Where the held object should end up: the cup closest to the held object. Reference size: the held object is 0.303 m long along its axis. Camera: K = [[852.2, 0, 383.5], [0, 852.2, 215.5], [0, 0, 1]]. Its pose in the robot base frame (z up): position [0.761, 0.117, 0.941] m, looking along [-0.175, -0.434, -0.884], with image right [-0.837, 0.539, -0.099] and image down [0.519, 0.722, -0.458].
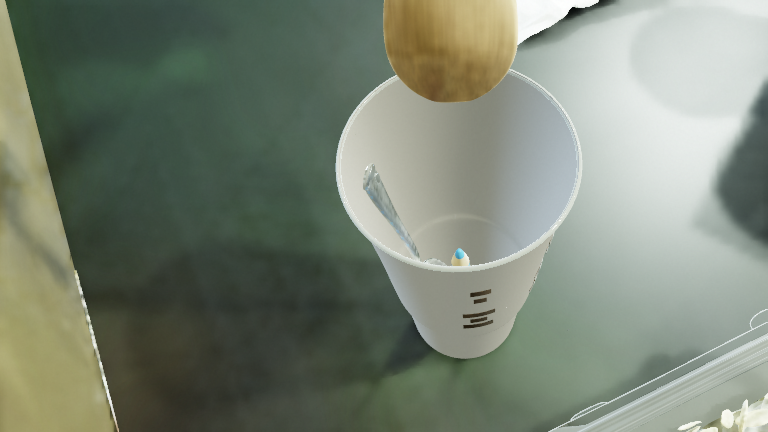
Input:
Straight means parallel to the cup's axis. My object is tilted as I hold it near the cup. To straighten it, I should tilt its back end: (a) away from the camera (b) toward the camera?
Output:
b

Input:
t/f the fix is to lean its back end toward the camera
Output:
true

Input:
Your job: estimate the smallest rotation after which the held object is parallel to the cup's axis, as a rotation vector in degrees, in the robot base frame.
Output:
[-6, 4, 0]

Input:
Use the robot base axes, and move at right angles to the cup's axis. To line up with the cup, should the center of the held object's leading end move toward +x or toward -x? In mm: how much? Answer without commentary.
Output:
7.3 mm +x

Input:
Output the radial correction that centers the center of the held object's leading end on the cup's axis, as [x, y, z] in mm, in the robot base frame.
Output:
[7.3, 11.8, 0.0]

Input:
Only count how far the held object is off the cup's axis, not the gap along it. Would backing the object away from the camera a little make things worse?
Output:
Yes

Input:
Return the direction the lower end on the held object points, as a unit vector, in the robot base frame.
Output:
[0.08, 0.11, -0.99]

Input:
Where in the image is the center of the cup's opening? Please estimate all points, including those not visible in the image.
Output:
[456, 157]

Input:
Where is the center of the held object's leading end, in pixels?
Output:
[453, 98]

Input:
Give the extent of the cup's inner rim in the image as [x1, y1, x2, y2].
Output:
[340, 63, 576, 265]

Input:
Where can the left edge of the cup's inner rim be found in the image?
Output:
[339, 163]

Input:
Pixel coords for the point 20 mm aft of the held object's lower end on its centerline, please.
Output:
[451, 61]

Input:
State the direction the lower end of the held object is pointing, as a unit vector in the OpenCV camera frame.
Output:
[0.09, 0.57, 0.81]

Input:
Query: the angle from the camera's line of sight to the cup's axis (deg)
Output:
31

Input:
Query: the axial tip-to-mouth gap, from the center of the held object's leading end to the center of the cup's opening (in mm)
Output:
21.0

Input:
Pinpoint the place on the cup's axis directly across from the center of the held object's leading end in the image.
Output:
[455, 128]

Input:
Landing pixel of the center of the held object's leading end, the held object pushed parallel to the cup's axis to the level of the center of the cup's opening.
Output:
[454, 128]
